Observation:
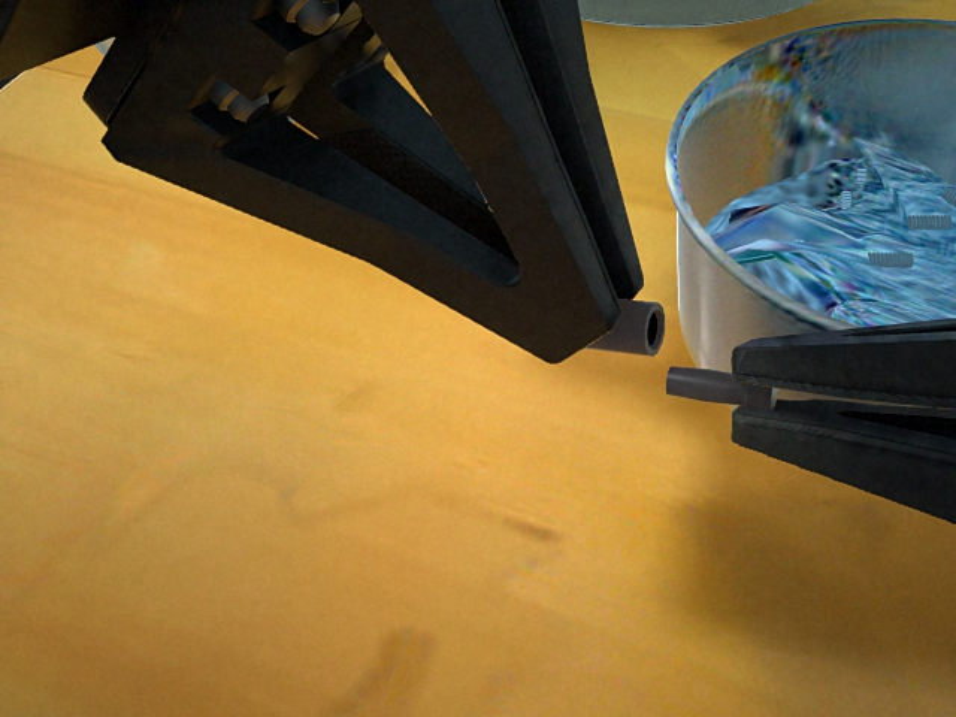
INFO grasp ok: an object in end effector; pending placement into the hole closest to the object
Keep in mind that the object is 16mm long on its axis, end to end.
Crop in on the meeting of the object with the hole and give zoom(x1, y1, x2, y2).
zoom(600, 270, 820, 490)
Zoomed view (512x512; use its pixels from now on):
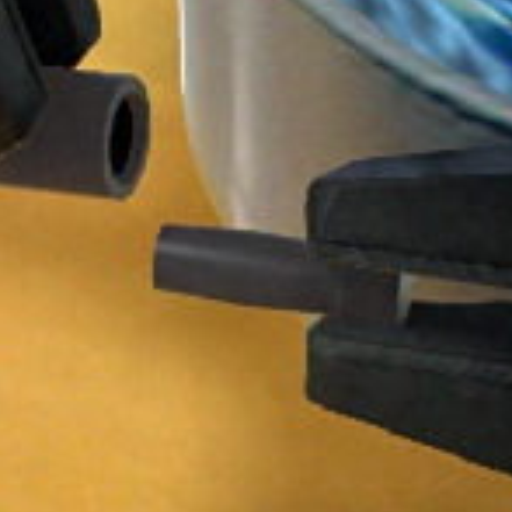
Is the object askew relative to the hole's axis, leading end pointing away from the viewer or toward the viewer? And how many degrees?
toward, 9 degrees
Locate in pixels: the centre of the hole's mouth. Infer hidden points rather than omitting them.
(126, 137)
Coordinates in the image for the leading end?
(160, 257)
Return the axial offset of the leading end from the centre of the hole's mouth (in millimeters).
3.2 mm
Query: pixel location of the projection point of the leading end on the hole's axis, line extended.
(171, 143)
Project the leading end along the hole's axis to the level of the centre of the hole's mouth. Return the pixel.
(115, 250)
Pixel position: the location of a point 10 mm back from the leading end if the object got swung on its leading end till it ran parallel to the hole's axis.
(305, 279)
